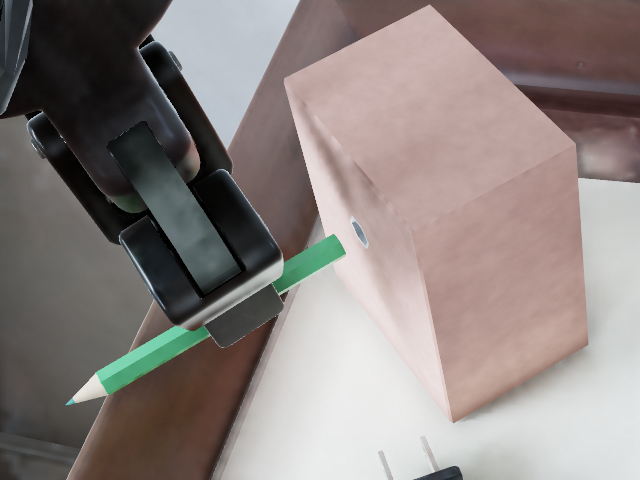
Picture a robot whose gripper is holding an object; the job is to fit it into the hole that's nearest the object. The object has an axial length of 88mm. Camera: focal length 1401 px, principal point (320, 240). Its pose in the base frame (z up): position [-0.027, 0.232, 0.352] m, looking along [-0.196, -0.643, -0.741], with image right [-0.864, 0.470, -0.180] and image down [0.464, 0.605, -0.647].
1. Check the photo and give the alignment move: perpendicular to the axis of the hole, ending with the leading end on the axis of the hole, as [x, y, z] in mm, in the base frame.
[0.0, 0.9, 1.8]

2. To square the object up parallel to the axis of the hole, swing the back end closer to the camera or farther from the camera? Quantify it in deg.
closer, 5°

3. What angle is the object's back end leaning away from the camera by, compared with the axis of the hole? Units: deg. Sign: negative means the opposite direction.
+5

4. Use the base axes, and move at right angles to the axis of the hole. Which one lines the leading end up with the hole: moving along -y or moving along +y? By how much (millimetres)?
+y, 0.9 mm

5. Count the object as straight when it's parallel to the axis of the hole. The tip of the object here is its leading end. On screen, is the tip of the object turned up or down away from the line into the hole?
up

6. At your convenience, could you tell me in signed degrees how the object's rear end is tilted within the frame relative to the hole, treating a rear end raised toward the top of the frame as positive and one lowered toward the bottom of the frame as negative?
-2°

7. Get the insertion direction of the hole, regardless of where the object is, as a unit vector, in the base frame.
[-1.00, 0.00, 0.00]
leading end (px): (340, 244)
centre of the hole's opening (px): (359, 232)
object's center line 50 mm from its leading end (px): (186, 334)
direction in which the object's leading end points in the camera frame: [0.86, -0.50, 0.11]
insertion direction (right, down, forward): [0.86, -0.46, 0.20]
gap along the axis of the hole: 6.0 mm
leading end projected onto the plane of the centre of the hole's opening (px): (358, 234)
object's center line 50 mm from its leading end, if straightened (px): (184, 328)
